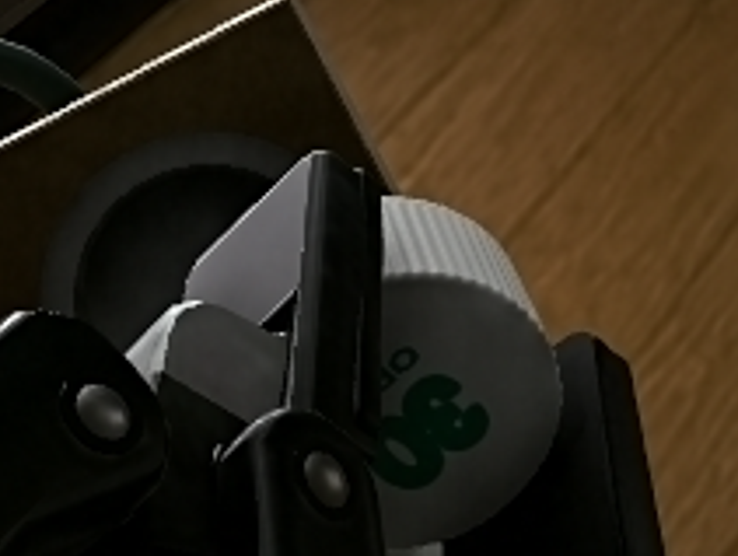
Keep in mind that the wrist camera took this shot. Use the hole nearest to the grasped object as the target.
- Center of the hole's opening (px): [210, 299]
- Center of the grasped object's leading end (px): [378, 332]
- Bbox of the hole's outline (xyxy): [73, 164, 347, 434]
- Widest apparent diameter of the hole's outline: 274 px
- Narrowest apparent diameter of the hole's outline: 267 px
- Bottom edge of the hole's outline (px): [211, 434]
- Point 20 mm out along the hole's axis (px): [196, 341]
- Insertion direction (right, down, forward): [-0.02, -0.08, 1.00]
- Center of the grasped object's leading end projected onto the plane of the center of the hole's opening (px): [372, 266]
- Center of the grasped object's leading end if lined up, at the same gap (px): [185, 372]
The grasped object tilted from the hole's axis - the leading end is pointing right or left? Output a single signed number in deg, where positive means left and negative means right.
8.5
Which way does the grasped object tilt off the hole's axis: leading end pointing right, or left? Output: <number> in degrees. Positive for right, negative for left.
-8.5
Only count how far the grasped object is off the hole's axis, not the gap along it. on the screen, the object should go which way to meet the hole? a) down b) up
a
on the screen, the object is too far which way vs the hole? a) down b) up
b
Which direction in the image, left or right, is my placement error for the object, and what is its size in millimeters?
Right, 19.2 mm
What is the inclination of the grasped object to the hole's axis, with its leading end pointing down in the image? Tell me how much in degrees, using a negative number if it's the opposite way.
-16.4
